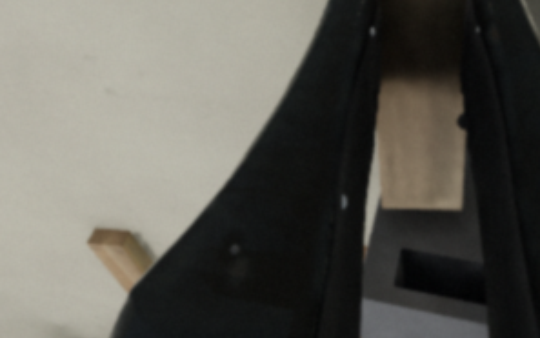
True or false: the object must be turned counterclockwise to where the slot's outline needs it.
False
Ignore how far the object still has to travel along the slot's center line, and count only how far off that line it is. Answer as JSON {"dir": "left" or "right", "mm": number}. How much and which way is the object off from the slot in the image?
{"dir": "left", "mm": 4.2}
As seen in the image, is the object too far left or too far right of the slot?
Too far left
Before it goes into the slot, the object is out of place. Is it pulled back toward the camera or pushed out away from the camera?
Pushed out
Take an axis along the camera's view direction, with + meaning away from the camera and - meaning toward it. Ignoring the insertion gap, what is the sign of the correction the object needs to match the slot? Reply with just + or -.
-
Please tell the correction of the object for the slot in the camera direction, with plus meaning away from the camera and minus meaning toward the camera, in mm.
-15.0 mm
